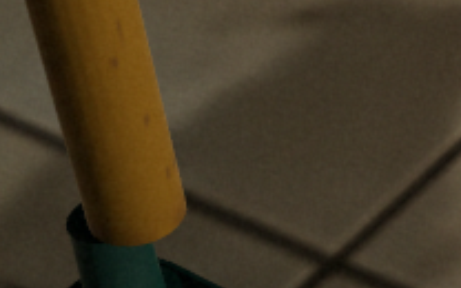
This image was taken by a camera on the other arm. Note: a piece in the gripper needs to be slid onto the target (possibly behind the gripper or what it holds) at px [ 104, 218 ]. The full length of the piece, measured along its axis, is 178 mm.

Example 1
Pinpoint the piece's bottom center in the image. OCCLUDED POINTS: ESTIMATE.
x=137, y=214

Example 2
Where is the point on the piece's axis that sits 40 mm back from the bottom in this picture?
x=94, y=49

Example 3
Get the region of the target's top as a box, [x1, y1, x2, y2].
[66, 193, 143, 243]

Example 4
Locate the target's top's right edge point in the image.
x=143, y=208

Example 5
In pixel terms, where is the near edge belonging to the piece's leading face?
x=145, y=244

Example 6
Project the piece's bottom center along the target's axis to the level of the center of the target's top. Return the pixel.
x=139, y=224

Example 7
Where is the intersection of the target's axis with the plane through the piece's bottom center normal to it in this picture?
x=101, y=208

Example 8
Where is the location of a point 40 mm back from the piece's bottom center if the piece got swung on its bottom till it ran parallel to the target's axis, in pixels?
x=93, y=49

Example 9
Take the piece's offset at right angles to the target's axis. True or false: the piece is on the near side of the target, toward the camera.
True

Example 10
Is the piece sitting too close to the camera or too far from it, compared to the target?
Too close

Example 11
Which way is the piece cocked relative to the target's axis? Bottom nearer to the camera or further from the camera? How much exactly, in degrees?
0°

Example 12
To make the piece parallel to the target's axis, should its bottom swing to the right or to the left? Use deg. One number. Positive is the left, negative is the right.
0
